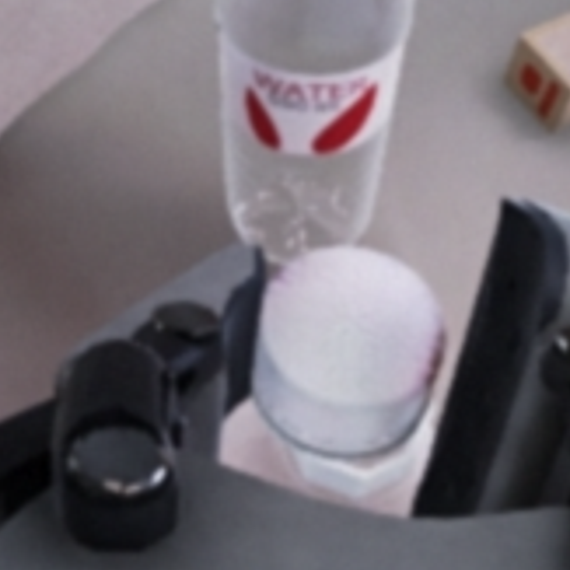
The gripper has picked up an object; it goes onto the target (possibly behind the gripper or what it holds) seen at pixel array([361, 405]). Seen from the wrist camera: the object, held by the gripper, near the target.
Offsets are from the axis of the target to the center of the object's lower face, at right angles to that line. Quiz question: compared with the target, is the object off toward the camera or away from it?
Away from it
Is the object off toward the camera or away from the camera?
away from the camera
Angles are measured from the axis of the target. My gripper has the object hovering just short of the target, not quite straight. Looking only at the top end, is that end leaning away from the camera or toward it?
Away from the camera.
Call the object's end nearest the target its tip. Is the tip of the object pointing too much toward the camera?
Yes
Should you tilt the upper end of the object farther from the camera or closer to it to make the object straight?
closer
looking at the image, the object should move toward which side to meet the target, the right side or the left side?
the right side
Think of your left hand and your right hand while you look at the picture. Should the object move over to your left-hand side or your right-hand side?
It should move over to the right-hand side.
